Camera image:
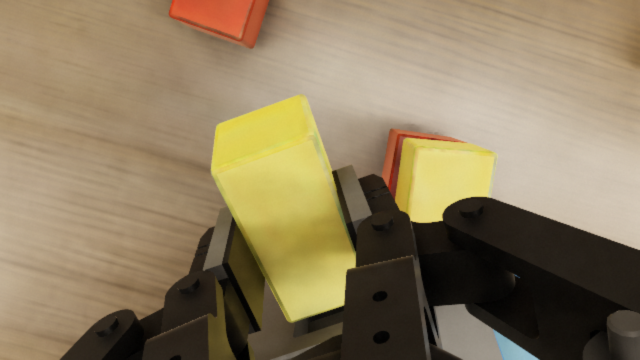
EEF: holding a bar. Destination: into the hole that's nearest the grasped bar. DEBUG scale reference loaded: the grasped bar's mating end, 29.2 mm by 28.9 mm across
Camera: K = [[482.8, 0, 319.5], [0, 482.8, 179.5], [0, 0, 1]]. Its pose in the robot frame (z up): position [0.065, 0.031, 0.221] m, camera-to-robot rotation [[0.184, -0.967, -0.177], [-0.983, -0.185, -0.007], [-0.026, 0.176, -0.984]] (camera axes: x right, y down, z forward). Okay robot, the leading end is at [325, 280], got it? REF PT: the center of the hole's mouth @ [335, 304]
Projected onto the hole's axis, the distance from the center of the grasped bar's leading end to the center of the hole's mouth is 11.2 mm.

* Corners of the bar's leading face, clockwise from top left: [282, 266], [357, 241], [375, 297], [288, 326]
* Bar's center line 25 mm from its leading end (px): [302, 226]
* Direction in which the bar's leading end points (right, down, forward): [0.30, 0.80, 0.52]
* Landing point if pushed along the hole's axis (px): [336, 309]
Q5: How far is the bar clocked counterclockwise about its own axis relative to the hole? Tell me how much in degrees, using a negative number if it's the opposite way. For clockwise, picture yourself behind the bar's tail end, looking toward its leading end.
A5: 2
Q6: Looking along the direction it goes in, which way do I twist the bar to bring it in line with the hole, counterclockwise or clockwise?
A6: Twist it 2° clockwise.
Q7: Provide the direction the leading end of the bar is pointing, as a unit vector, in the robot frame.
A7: [-0.81, -0.45, -0.38]
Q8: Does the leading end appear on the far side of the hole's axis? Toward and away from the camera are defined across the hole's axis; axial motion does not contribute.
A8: No
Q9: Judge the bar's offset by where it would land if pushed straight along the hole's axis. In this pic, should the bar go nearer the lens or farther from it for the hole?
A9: Farther
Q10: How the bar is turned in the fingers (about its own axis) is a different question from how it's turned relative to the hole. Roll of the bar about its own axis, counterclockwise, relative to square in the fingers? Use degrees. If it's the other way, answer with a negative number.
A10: 1
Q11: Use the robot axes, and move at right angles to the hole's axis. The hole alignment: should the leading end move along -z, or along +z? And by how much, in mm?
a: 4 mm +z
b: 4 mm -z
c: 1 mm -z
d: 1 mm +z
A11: b
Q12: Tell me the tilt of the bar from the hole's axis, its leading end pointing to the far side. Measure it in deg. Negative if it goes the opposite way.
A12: 22
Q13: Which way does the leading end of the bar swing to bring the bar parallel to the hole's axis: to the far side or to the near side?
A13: Near side
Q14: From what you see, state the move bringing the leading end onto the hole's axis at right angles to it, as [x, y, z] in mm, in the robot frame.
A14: [-0.2, 0.3, -4.4]
